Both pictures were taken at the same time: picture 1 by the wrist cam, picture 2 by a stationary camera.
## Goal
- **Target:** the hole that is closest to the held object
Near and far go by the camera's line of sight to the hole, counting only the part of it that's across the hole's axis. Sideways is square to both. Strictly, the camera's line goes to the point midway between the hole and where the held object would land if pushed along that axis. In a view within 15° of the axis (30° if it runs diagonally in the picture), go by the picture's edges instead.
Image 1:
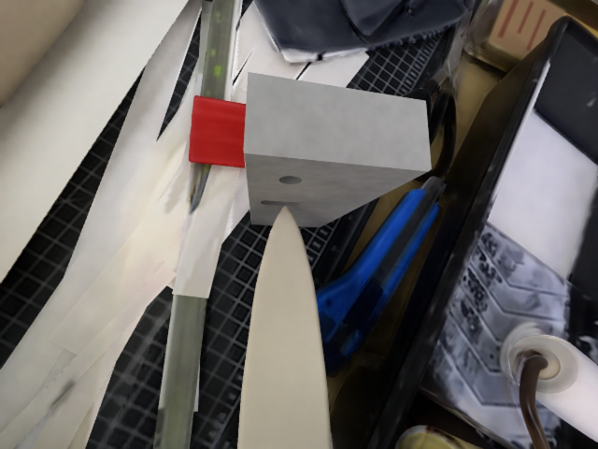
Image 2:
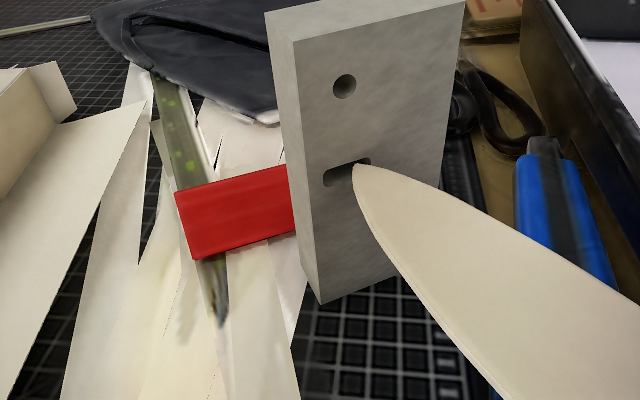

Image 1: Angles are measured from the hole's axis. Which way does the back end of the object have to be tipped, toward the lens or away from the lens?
Away from the lens
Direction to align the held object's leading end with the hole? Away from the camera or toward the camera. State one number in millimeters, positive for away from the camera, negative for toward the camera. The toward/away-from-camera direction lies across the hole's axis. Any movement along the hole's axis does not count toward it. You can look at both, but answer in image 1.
2
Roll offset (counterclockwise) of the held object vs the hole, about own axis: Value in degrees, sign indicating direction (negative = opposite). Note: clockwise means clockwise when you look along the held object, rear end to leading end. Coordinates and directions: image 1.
8.0
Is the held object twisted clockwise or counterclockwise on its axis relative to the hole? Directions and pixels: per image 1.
counterclockwise
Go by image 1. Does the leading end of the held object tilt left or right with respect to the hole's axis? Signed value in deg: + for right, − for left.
-0.8
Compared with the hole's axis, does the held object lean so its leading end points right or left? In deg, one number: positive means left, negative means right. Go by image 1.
0.8
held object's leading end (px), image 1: (285, 206)
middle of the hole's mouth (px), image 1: (280, 203)
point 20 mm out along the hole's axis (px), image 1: (278, 253)
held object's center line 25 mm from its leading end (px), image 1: (285, 269)
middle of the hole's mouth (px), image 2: (347, 172)
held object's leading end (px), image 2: (355, 168)
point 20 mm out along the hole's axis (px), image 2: (381, 215)
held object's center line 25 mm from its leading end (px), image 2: (400, 206)
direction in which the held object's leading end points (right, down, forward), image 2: [-0.36, -0.42, 0.84]
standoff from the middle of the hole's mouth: 2 mm
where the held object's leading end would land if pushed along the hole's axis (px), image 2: (353, 165)
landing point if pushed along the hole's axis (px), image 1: (285, 202)
